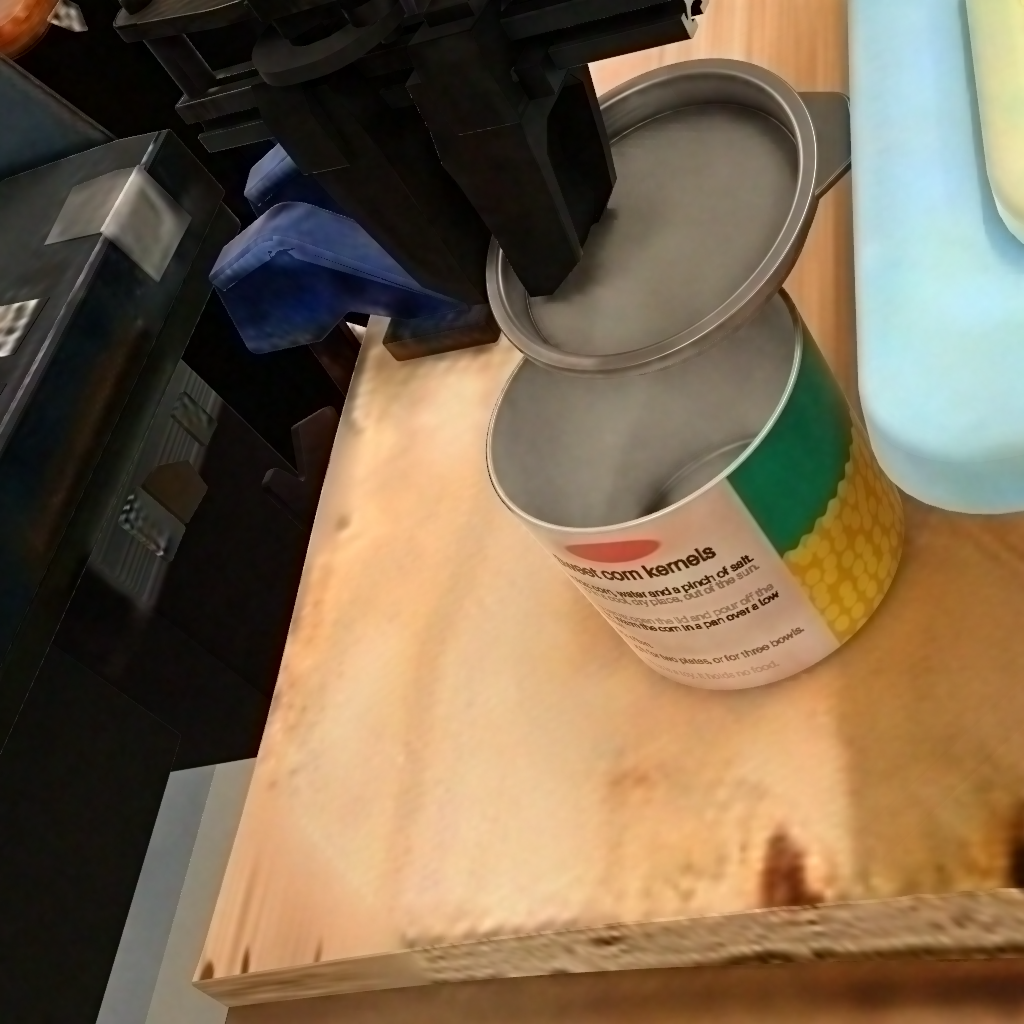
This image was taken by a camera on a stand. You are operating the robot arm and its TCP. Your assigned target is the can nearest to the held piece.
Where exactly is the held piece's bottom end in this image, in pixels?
(664,239)
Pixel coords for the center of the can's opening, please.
(634,388)
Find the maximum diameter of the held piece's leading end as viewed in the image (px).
325 px
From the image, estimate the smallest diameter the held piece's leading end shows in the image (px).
222 px
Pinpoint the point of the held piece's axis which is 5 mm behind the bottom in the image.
(650,222)
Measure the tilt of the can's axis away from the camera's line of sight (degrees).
49.8°
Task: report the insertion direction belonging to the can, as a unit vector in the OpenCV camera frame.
[0.50, 0.57, 0.66]
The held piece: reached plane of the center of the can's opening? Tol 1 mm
no
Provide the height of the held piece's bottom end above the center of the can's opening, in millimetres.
12 mm
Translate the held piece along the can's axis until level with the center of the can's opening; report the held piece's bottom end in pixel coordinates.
(693,285)
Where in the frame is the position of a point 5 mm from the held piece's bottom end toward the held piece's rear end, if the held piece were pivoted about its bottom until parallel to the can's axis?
(651,218)
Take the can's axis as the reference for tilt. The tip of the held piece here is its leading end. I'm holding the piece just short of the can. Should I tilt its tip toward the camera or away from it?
Toward the camera.
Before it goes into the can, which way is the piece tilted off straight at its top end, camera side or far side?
Camera side
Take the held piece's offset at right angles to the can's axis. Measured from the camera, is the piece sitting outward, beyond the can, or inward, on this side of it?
Outward
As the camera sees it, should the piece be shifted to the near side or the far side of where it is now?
the near side
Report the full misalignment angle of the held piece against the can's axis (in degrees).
10.0°
